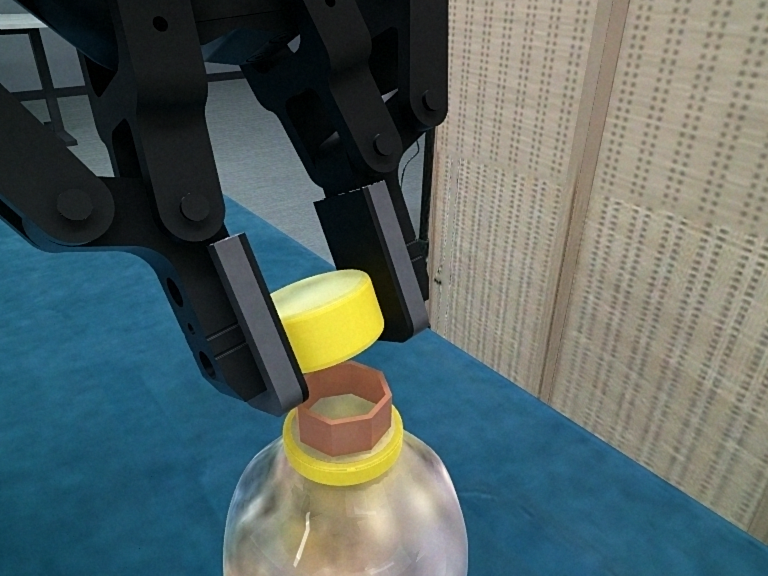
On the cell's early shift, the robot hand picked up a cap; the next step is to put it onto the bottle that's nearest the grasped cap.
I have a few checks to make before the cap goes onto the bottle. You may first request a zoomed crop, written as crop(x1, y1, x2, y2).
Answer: crop(210, 220, 440, 450)
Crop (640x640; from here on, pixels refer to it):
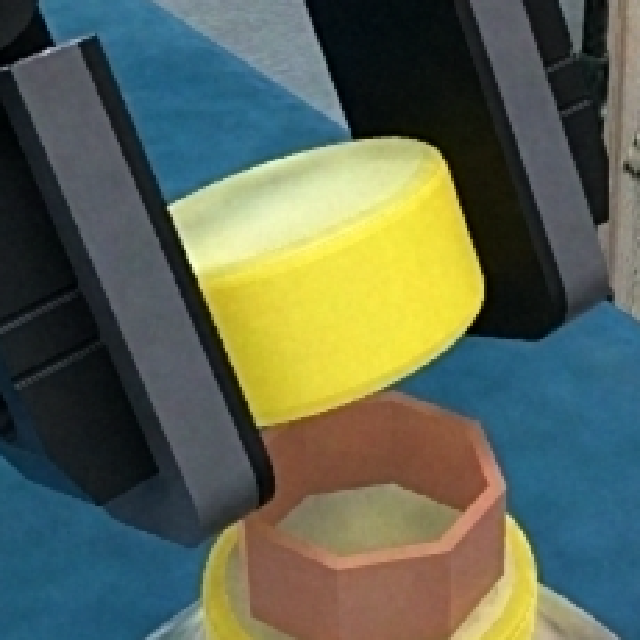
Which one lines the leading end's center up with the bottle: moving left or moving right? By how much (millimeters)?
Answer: Right, 3 mm
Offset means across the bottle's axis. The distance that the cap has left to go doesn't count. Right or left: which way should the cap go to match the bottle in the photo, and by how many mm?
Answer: Right, 3 mm
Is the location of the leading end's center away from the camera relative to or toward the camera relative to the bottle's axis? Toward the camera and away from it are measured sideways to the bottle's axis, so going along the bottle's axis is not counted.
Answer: Away
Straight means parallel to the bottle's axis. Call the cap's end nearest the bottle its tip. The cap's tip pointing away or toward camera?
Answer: toward
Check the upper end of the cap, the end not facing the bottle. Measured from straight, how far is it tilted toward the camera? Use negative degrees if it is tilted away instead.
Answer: -13°
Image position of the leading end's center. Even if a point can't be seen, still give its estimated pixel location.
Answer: x=324, y=347
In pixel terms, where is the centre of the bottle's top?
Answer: x=367, y=472
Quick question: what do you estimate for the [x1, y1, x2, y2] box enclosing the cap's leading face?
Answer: [158, 271, 489, 437]
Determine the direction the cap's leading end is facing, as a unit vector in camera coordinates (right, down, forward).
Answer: [0.29, 0.91, 0.29]
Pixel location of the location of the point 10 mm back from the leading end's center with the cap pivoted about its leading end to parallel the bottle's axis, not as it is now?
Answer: x=319, y=247
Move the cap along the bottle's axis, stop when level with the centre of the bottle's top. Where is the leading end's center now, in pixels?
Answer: x=328, y=448
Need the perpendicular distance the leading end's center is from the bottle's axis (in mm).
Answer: 5 mm
